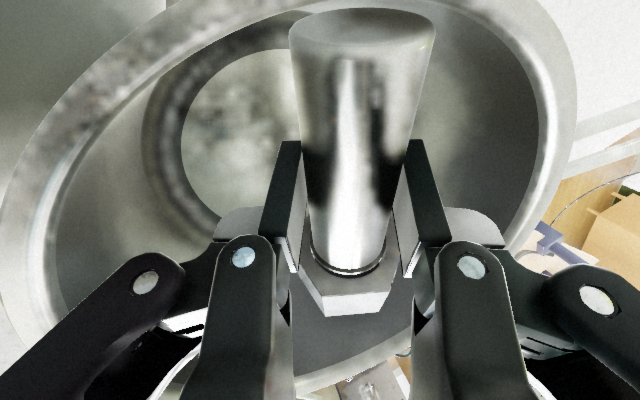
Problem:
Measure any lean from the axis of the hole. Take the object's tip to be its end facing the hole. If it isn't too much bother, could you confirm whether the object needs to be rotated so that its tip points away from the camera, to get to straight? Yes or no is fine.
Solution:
Yes
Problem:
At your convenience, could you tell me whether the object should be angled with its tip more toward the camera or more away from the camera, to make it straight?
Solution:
Away
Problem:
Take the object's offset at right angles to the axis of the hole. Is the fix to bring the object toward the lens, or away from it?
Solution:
Away from the lens, 1.5 mm.
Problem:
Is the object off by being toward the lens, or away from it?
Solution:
Toward the lens, 1.5 mm.
